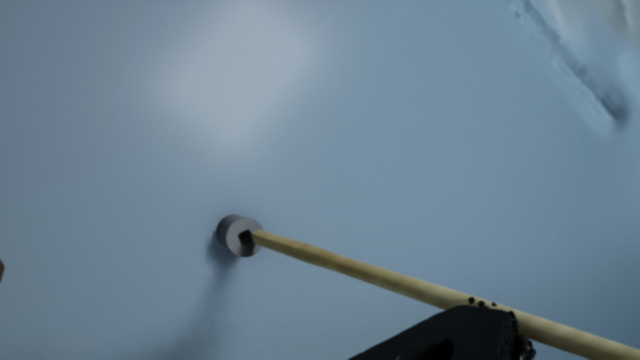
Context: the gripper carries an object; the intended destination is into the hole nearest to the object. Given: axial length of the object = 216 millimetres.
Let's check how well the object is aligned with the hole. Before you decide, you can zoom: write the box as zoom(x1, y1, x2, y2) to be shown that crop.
zoom(200, 200, 300, 300)
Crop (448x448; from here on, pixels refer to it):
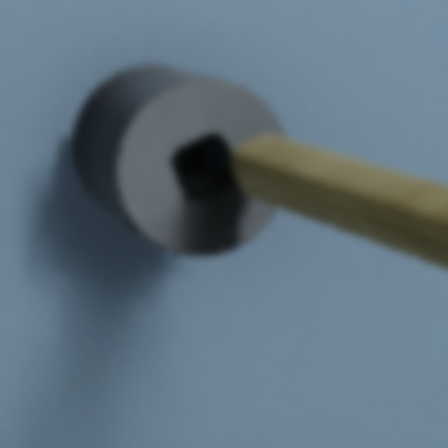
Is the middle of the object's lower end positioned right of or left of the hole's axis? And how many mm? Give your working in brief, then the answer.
Leading end at [257, 164], hole at [205, 167]
Gap along the axis ≈ 12.3 mm
Pushed straight in, it lands at [234, 154]
Its miss has a component of 29.1 px right
Scale that way ≈ 7.43 px/mm
Offset = 29.1 / 7.43 = 3.9 mm
Answer: Right, 3.9 mm
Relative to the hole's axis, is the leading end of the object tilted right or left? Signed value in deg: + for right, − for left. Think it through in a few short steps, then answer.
Leading end at [257, 164]
50 mm back along its center line: [417, 217]
If it were straight, that would be at [374, 212]
The difference has a component of 43.3 px right
At about 9.06 px/mm, that's 43.3 / 9.06 = 4.8 mm
Its rear end leans asin(4.8 / 50) = 6° that way, so its leading end points left
Answer: -6
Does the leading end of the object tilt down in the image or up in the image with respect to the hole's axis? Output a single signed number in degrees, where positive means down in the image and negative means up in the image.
-1
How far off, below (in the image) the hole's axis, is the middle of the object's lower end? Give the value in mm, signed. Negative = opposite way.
-1.6
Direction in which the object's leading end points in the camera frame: [-0.46, 0.00, 0.89]
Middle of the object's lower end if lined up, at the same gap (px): [226, 177]
